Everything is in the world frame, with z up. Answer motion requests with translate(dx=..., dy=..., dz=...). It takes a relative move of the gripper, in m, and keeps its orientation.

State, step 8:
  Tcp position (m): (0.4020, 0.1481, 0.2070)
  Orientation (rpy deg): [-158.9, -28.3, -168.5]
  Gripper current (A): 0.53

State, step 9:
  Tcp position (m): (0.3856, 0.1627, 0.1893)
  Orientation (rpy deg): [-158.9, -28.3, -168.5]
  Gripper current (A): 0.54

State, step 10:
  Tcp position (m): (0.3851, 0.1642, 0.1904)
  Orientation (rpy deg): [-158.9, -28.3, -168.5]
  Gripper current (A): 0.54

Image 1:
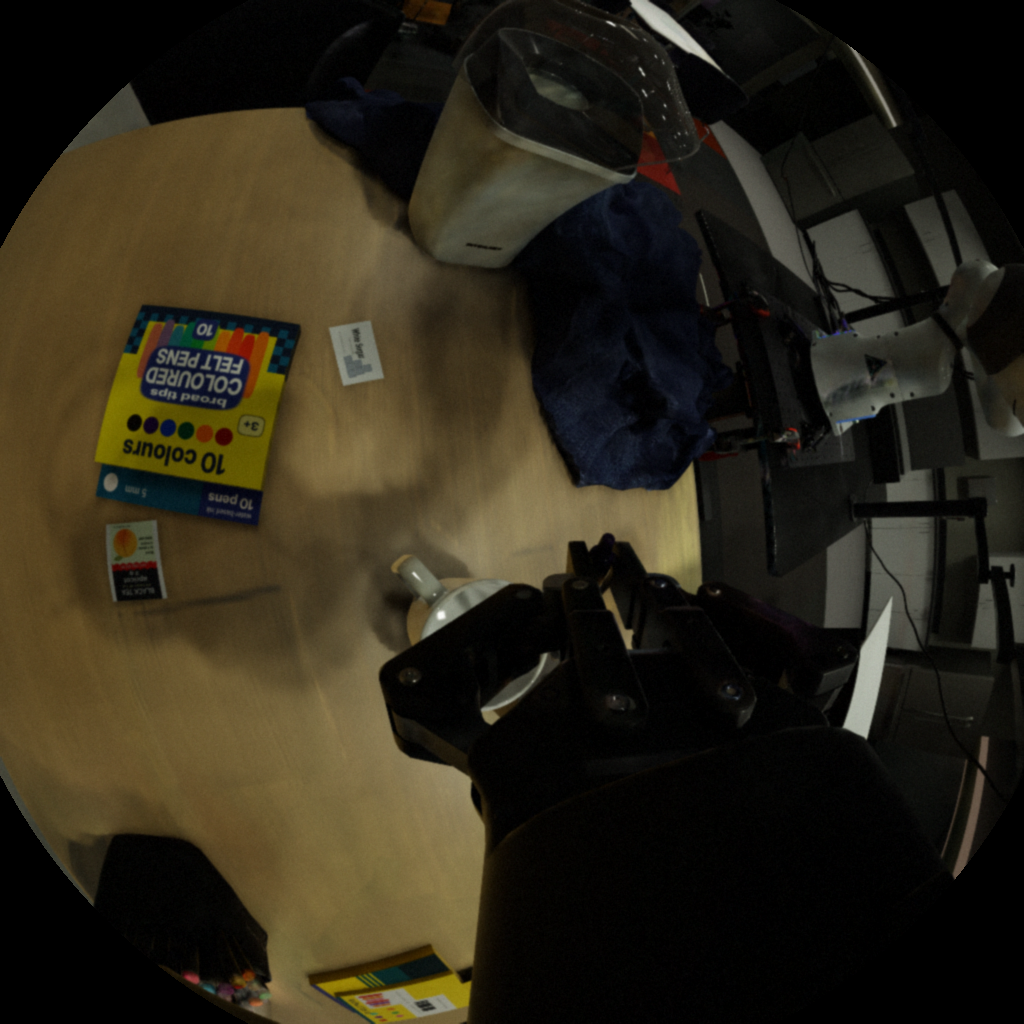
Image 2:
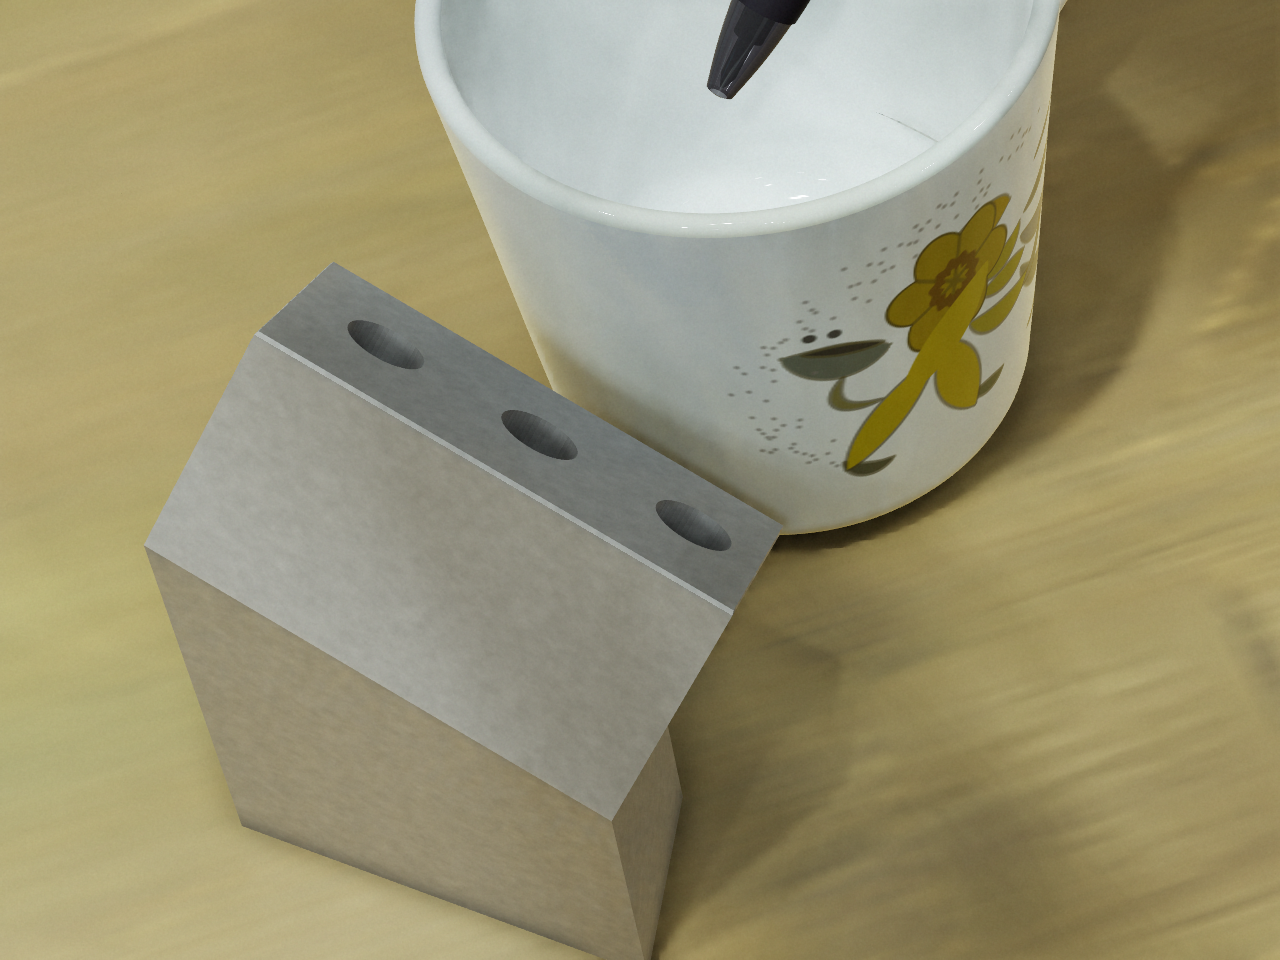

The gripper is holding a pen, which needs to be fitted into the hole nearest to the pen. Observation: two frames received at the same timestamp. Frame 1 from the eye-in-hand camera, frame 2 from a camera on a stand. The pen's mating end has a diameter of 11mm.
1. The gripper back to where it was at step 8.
translate(dx=0.0169, dy=-0.0161, dz=0.0166)
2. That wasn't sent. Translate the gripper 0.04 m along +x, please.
translate(dx=0.0400, dy=0.0000, dz=0.0000)
